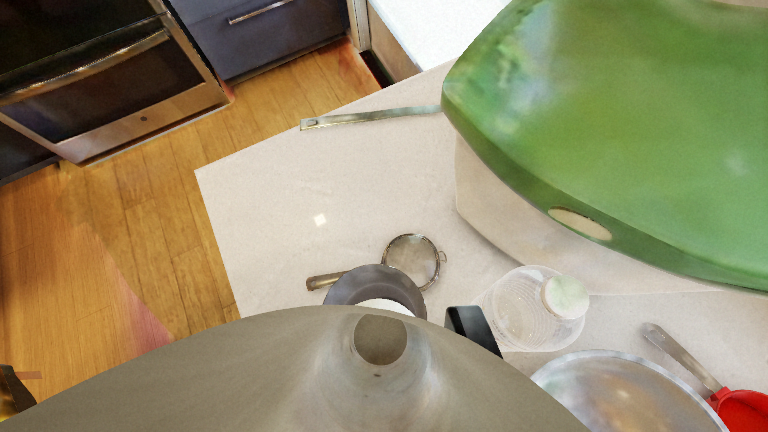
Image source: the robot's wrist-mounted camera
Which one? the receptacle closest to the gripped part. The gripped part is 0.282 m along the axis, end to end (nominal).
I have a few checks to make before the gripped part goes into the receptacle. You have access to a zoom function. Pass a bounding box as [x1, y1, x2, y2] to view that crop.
[260, 132, 560, 432]
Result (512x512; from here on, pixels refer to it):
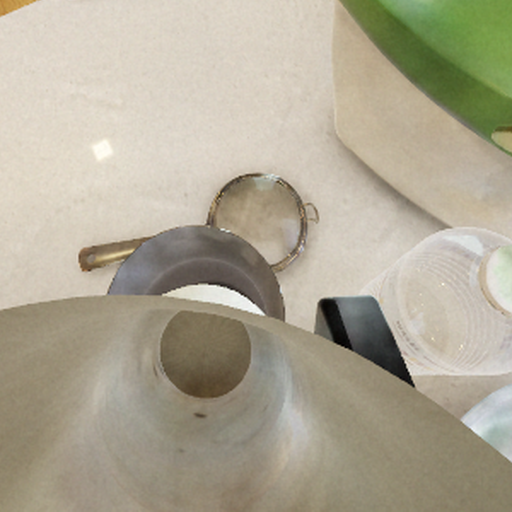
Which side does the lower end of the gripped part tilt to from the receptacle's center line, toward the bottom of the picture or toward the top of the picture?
Up
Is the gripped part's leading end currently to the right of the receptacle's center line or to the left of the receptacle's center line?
Right
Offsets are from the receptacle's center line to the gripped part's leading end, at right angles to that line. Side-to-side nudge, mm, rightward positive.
-6.1 mm
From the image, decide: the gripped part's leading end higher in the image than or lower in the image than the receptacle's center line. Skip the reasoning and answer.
Lower
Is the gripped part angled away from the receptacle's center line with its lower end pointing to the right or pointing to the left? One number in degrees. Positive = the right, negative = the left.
-3
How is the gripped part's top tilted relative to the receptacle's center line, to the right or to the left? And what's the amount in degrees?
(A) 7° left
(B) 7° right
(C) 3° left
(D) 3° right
D
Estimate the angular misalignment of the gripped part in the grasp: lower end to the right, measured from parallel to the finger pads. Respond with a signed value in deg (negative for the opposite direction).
1
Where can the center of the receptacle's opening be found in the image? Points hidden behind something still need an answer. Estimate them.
(193,316)
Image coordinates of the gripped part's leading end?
(207,343)
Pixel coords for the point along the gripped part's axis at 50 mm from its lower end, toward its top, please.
(206,350)
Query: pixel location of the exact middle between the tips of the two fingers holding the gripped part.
(184,347)
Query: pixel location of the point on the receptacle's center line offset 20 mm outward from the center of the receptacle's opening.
(189,311)
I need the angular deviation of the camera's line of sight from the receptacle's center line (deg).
7°
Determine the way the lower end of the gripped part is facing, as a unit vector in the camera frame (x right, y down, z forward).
[-0.01, 0.28, 0.96]
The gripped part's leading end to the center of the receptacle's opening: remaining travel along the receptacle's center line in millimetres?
Unclear from nearly end-on: about 0 to 16 mm. A side view would settle it.
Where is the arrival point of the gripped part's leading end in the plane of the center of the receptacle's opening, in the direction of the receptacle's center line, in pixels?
(207,344)
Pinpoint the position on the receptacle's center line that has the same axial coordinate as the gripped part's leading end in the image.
(193,315)
